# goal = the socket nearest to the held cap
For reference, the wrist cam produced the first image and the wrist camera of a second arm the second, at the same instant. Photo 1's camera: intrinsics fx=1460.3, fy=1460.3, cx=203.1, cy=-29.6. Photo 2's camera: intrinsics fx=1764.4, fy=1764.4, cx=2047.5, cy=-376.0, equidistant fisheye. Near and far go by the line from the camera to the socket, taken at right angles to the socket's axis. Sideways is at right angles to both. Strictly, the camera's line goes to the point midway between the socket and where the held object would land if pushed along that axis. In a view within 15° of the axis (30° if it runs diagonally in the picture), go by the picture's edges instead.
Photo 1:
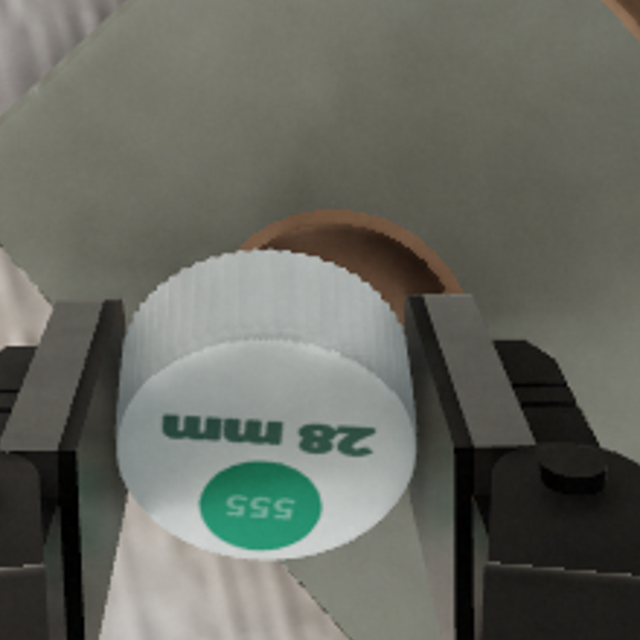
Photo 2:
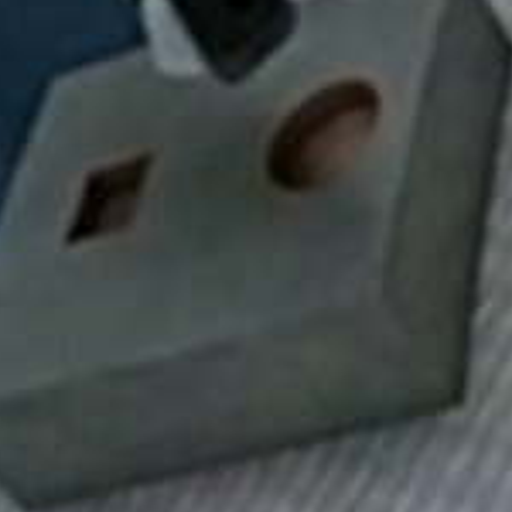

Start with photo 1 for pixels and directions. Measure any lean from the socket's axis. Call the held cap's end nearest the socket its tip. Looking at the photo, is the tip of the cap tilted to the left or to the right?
To the left.
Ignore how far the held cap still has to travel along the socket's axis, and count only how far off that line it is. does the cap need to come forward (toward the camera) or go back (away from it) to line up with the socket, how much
back, 7.3 mm
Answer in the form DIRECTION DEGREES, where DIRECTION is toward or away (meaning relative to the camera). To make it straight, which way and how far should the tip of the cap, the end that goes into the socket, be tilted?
away 19
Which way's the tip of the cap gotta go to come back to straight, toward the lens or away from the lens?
Away
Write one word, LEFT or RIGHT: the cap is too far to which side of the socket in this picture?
LEFT
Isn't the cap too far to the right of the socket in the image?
No
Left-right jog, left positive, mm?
-7.6 mm
